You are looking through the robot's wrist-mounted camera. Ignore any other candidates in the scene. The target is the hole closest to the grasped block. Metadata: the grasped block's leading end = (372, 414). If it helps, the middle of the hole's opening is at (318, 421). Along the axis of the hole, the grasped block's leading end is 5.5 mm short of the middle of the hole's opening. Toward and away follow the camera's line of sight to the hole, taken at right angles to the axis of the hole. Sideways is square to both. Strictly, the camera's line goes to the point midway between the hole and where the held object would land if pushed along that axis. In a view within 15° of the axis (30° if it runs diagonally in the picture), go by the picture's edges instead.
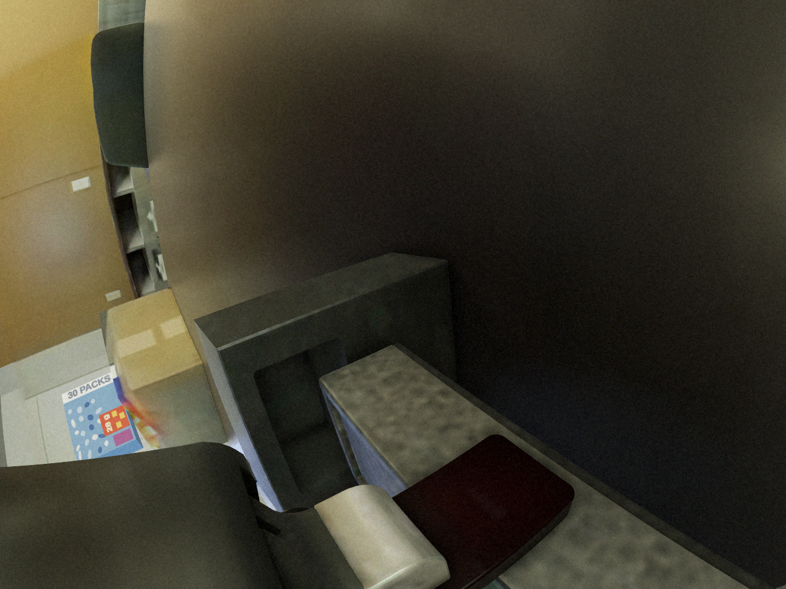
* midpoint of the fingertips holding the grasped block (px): (529, 530)
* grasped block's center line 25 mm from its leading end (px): (413, 458)
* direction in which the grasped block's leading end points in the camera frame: [-0.53, -0.29, 0.80]
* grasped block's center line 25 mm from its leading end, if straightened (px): (423, 447)
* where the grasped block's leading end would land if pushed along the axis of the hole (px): (362, 408)

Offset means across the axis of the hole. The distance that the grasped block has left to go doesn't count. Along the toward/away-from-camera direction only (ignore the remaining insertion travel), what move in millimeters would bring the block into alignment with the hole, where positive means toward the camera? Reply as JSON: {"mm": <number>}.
{"mm": 12.5}

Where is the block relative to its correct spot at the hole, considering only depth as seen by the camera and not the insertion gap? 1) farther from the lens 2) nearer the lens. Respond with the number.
1

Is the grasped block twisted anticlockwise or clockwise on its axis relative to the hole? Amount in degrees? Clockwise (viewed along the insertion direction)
4.4 degrees anticlockwise

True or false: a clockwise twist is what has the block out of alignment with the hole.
False

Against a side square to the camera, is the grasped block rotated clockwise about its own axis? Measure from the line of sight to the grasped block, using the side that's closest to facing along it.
yes

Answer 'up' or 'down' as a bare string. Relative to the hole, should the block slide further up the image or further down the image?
down

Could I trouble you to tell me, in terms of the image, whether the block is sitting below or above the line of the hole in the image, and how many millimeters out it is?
Above, 12.9 mm

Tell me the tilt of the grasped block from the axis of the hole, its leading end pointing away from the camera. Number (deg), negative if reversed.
+0.8

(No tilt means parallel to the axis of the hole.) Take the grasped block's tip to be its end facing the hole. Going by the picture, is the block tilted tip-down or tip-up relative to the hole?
tip-up

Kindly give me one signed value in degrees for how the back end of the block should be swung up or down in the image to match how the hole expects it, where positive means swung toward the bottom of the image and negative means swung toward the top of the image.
-10.2°
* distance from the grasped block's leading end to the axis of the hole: 17.9 mm
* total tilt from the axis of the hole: 10.2 degrees
